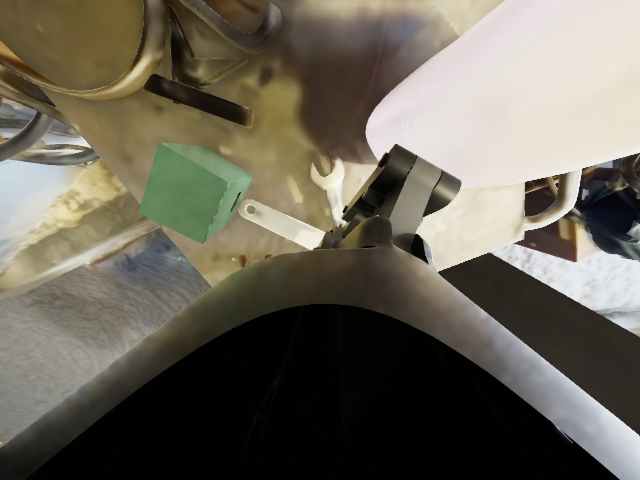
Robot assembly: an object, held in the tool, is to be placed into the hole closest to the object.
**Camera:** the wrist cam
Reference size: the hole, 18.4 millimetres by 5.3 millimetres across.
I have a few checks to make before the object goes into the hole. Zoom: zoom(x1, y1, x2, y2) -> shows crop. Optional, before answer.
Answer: zoom(200, 170, 300, 270)
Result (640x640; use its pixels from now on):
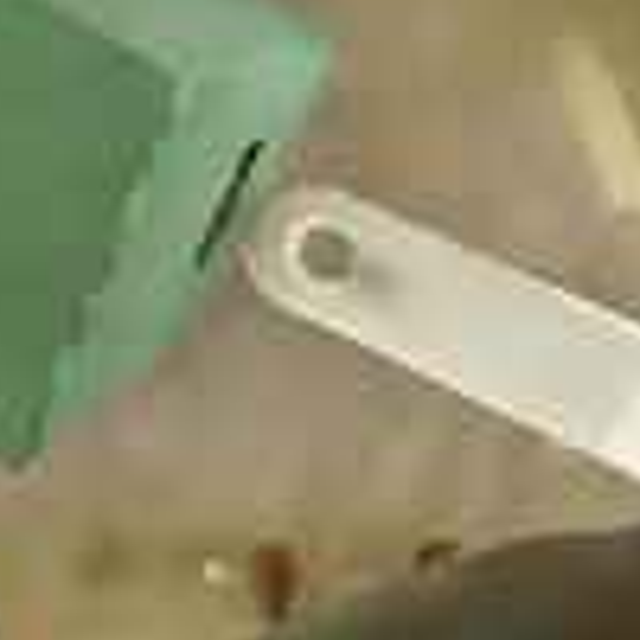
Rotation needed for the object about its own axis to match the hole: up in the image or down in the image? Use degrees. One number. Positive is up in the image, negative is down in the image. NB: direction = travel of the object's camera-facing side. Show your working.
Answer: Across its leading end, its midline runs from (231, 249) to (259, 184)
Matched to the hole, that would run from (233, 248) to (257, 185)
So it's rolled about 14° up in the image
So: -14
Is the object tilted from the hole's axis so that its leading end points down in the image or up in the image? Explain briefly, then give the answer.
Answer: Leading end at (245, 216)
30 mm back along its center line: (483, 328)
If it were straight, that would be at (474, 344)
The difference has a component of 18.5 px up in the image
At about 8.09 px/mm, that's 18.5 / 8.09 = 2.3 mm
Its tail end leans asin(2.3 / 30) = 4° that way, so its leading end points down in the image
So: down
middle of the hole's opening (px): (224, 210)
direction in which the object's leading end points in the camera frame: [-0.88, -0.41, -0.23]
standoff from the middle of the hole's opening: 1.3 mm
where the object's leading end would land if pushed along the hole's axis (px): (235, 211)
